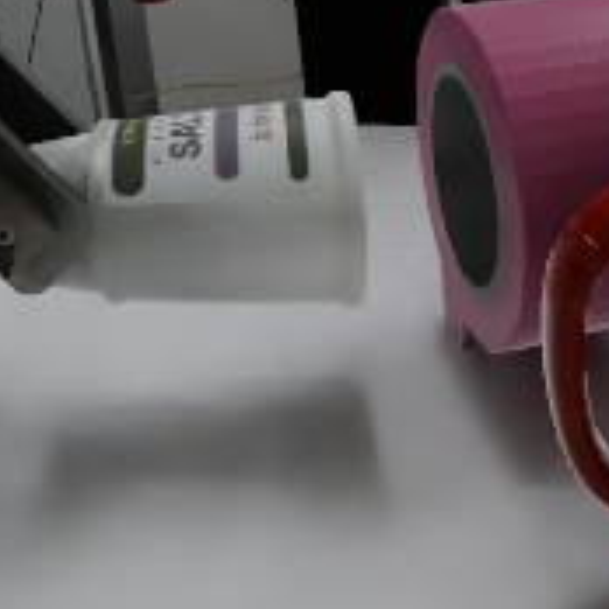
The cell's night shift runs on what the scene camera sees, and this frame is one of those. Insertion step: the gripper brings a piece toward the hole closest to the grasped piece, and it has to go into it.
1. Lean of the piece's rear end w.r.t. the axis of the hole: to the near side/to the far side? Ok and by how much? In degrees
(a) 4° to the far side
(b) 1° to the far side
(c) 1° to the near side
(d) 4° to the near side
a

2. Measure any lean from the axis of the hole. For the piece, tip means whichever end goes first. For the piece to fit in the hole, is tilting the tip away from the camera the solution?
Yes

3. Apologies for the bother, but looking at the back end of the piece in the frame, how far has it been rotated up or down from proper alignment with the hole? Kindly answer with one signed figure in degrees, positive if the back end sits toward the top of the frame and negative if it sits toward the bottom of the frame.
+4°

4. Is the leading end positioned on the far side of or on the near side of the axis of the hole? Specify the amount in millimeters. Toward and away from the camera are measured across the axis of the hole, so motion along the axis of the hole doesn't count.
Unclear from this view: somewhere between 11.0 mm to the near side and 1.0 mm to the far side. I'd look again from closer, or from another side.

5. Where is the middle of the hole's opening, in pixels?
(461, 182)

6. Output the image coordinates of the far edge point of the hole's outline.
(436, 186)

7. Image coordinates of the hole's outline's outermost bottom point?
(479, 288)

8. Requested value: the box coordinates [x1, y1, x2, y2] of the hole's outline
[431, 74, 498, 288]

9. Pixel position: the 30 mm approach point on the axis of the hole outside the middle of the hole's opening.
(320, 205)

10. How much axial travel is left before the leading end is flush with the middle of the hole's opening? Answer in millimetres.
22.7 mm

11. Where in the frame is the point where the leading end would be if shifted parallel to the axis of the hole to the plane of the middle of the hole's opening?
(462, 181)
